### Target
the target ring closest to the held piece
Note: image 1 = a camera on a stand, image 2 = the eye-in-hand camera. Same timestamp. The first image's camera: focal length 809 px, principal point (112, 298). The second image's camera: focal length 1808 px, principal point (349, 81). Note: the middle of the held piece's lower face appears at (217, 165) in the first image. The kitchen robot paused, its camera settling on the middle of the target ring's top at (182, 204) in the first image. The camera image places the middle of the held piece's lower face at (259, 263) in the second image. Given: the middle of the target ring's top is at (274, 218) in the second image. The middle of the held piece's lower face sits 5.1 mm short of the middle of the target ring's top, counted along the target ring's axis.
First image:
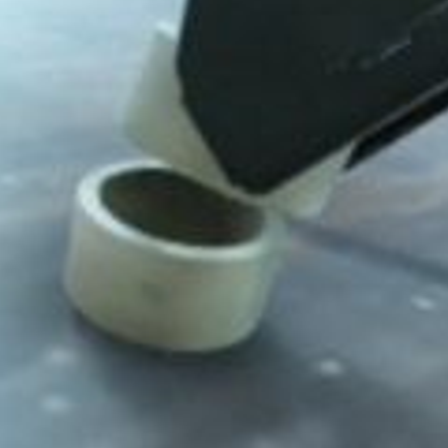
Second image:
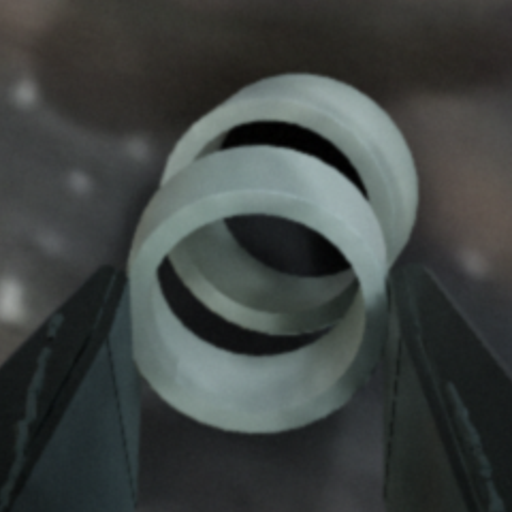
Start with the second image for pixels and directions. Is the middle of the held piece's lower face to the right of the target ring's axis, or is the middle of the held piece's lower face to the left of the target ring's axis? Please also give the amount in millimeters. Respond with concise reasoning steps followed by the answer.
Leading end at (259, 263), target ring at (274, 218)
Gap along the axis ≈ 5.1 mm
Pushed straight on, it lands at (275, 246)
Its miss has a component of 1.1 px to the right
Scale that way ≈ 11.29 px/mm
Offset = 1.1 / 11.29 = 0.1 mm
So: right, 0.1 mm

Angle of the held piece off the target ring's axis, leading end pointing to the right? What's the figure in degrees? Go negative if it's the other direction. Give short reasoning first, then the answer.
Leading end at (259, 263)
10 mm back along its center line: (255, 316)
If it were straight, that would be at (224, 300)
The difference has a component of 29.3 px to the right
At about 12.39 px/mm, that's 29.3 / 12.39 = 2.4 mm
Its tail end leans asin(2.4 / 10) = 14° that way, so its leading end points to the left
So: -14

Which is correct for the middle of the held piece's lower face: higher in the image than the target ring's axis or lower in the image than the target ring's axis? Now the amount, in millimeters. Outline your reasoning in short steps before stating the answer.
Leading end at (259, 263), target ring at (274, 218)
Gap along the axis ≈ 5.1 mm
Pushed straight on, it lands at (275, 246)
Its miss has a component of 27.7 px toward the bottom of the picture
Scale that way ≈ 11.24 px/mm
Offset = 27.7 / 11.24 = 2.5 mm
So: lower, 2.5 mm

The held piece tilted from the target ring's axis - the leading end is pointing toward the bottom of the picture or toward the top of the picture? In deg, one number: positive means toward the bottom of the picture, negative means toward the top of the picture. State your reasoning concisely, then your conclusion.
Leading end at (259, 263)
10 mm back along its center line: (255, 316)
If it were straight, that would be at (224, 300)
The difference has a component of 15.3 px toward the bottom of the picture
At about 12.26 px/mm, that's 15.3 / 12.26 = 1.2 mm
Its tail end leans asin(1.2 / 10) = 7° that way, so its leading end points toward the top of the picture
So: -7

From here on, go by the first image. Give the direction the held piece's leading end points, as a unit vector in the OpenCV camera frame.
[-0.38, 0.85, 0.38]

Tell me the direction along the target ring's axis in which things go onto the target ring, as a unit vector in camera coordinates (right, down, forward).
[-0.16, 0.83, 0.53]

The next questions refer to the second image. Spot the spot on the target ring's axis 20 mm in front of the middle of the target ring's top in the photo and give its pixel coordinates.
(204, 289)

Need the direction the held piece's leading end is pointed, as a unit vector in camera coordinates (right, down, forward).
[-0.02, -0.32, 0.95]

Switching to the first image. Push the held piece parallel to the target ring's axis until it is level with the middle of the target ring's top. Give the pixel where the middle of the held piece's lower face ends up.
(205, 213)
